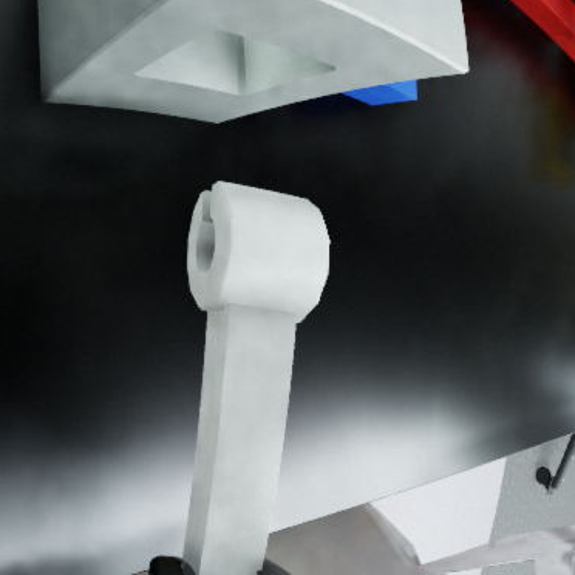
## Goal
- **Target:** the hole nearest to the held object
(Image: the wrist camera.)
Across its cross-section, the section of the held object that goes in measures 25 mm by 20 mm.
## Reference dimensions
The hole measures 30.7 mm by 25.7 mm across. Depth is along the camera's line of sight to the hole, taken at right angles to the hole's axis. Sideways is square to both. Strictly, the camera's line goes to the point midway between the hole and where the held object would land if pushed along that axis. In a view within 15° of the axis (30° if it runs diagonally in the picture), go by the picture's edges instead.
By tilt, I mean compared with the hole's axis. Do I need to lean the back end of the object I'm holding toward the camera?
No.
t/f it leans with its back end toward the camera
true
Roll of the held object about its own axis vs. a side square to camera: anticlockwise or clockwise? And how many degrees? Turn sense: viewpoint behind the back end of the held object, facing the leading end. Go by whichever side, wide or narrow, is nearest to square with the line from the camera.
23 degrees clockwise
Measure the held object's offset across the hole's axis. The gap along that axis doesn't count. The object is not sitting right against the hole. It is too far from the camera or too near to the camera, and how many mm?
Too far from the camera, by 7 mm.
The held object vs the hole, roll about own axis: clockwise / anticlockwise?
Anticlockwise
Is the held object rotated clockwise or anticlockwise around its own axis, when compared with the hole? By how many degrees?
13 degrees anticlockwise
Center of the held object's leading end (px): (255, 193)
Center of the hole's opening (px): (230, 67)
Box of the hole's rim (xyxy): [131, 28, 340, 96]
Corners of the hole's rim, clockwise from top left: (131, 75), (212, 28), (340, 68), (243, 96)
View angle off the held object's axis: 75 degrees
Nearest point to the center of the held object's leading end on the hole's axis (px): (233, 187)
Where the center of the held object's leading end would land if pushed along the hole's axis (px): (254, 80)
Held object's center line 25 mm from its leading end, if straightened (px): (251, 317)
